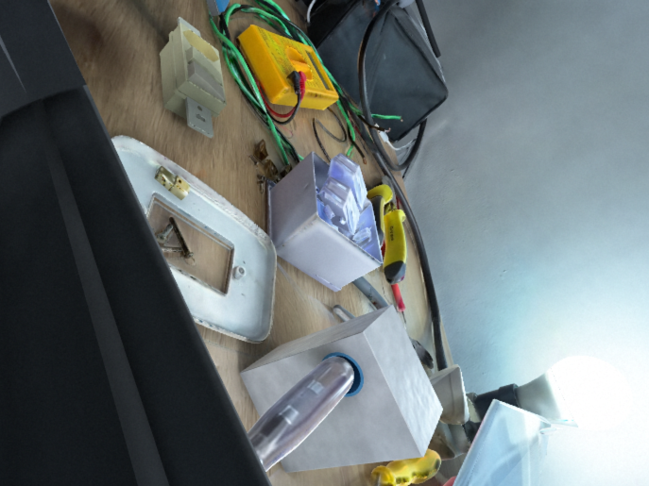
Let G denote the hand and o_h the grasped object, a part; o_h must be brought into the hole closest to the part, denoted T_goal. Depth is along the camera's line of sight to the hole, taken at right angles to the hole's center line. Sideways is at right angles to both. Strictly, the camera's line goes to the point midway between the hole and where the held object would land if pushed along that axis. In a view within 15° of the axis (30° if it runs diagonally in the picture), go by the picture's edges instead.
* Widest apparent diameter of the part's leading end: 33 px
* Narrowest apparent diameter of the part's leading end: 26 px
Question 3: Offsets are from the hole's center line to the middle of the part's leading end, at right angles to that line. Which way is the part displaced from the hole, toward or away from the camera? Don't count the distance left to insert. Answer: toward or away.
toward
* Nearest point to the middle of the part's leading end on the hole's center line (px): [338, 377]
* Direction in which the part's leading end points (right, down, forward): [0.52, -0.20, 0.83]
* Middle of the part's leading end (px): [340, 370]
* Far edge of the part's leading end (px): [331, 379]
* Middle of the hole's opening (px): [341, 374]
